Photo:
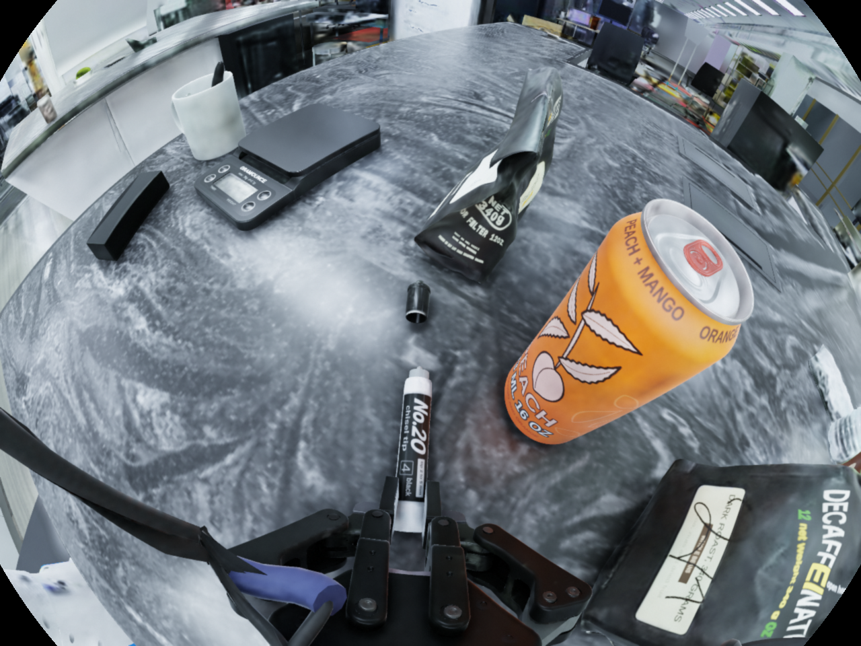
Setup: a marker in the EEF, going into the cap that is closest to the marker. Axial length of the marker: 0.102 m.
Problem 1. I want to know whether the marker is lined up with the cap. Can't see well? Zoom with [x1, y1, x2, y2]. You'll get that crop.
[330, 300, 480, 450]
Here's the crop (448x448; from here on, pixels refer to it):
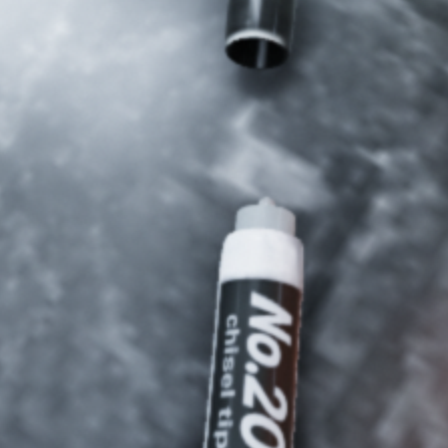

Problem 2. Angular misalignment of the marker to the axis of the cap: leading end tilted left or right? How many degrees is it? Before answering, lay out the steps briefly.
Leading end at (267, 198)
50 mm back along its center line: (250, 427)
If it were straight, that would be at (248, 427)
The difference has a component of 1.9 px right
At about 5.07 px/mm, that's 1.9 / 5.07 = 0.4 mm
Its rear end leans asin(0.4 / 50) = 0° that way
So: 0 degrees

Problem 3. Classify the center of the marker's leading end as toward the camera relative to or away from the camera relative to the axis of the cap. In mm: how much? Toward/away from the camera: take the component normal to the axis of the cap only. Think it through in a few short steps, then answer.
Leading end at (267, 198), cap at (256, 53)
Gap along the axis ≈ 37.2 mm
Pushed straight in, it lands at (280, 50)
Its miss has a component of 5.0 px toward the camera
Scale that way ≈ 2.21 px/mm
Offset = 5.0 / 2.21 = 2.3 mm
So: toward, 2.3 mm

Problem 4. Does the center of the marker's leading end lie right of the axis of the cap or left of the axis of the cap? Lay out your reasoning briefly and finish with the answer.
Leading end at (267, 198), cap at (256, 53)
Gap along the axis ≈ 37.2 mm
Pushed straight in, it lands at (280, 50)
Its miss has a component of 22.8 px right
Scale that way ≈ 4.29 px/mm
Offset = 22.8 / 4.29 = 5.3 mm
So: right

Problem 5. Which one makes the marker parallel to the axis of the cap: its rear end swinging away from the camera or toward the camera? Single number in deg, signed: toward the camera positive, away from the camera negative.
-1
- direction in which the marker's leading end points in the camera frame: [0.06, -0.85, 0.52]
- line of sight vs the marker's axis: 66 degrees
